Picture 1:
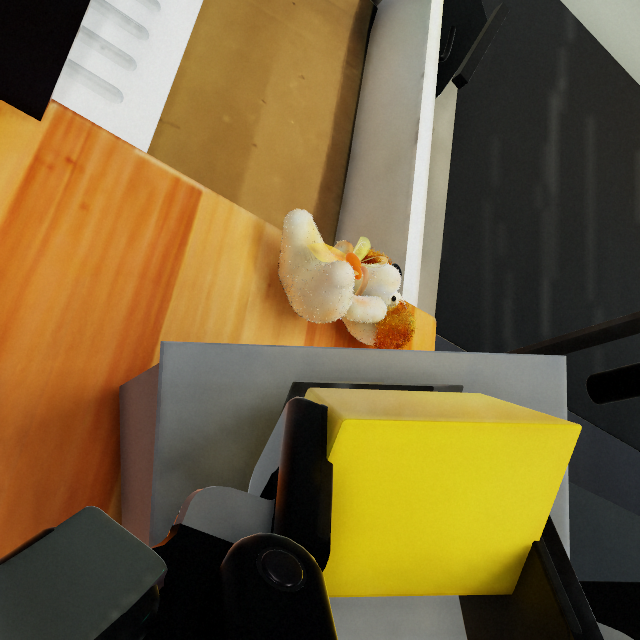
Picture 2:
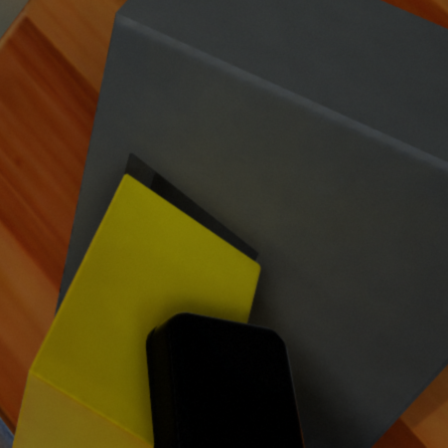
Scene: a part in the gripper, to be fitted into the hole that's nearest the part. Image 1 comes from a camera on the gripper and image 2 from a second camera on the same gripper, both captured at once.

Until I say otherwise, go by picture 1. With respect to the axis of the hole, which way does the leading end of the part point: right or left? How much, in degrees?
3° left
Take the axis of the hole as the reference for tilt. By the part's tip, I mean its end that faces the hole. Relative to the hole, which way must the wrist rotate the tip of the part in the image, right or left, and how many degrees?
Right, 3 degrees
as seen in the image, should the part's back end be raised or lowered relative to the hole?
it should be raised.
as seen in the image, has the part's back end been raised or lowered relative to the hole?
it's been lowered.
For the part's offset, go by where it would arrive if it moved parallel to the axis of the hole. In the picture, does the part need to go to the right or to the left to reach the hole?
It needs to go to the left.
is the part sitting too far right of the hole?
yes
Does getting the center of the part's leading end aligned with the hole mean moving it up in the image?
Yes
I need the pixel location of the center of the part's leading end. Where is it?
[372, 451]
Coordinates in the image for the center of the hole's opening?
[358, 443]
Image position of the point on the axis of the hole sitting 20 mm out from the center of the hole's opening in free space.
[375, 452]
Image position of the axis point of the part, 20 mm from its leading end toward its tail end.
[397, 475]
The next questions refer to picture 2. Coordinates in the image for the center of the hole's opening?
[172, 270]
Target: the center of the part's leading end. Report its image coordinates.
[168, 288]
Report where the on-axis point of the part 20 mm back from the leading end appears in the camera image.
[136, 378]
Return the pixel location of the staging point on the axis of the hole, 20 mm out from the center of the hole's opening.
[127, 351]
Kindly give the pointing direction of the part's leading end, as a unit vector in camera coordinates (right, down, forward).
[0.25, -0.62, 0.75]
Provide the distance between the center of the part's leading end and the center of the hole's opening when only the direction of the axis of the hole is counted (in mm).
5.8
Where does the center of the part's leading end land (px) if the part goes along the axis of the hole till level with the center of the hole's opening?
[180, 266]
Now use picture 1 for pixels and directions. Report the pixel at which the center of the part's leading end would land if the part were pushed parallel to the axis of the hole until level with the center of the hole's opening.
[367, 449]
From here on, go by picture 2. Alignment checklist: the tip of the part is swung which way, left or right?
left
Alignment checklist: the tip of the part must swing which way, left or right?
right
